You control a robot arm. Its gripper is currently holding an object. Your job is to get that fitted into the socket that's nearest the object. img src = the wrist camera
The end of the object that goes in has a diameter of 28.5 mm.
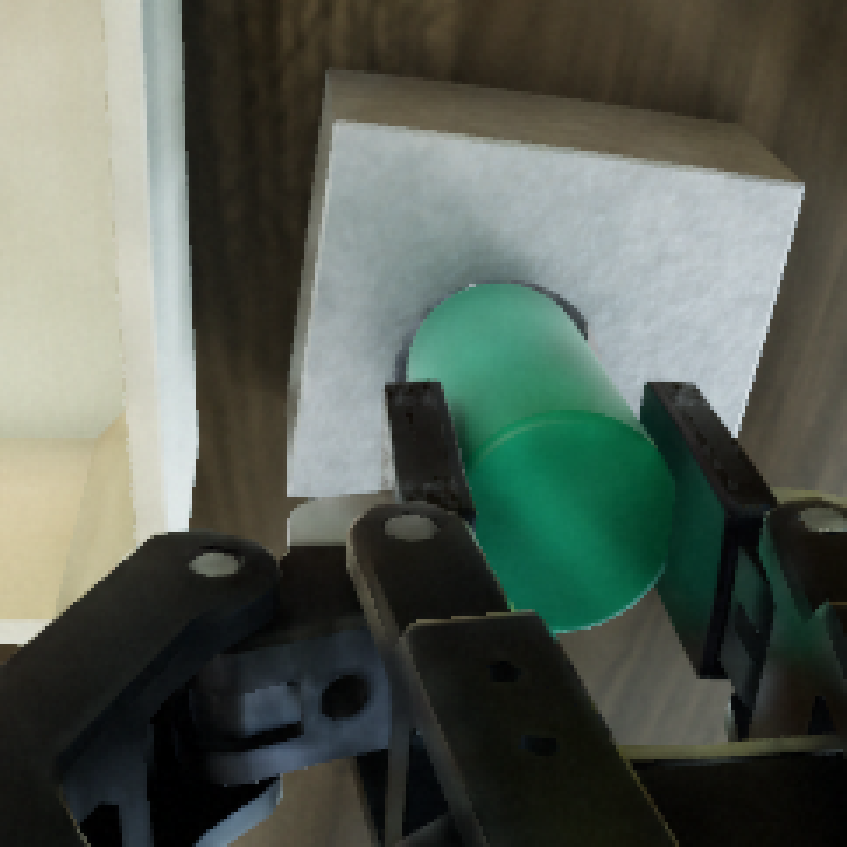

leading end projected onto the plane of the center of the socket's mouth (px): x=494, y=362
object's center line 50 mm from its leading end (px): x=544, y=493
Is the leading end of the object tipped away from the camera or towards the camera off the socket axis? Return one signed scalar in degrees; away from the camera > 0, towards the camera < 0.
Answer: 9
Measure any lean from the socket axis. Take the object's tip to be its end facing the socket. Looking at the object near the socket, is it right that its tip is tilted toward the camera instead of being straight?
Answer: No
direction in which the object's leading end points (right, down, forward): [0.01, -0.36, 0.93]
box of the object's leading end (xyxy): [407, 280, 584, 452]
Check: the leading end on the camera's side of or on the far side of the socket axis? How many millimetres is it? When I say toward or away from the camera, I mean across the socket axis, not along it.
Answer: camera's side, 2.9 mm
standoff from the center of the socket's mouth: 2.4 mm
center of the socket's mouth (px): x=498, y=377
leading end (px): x=496, y=368
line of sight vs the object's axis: 19 degrees
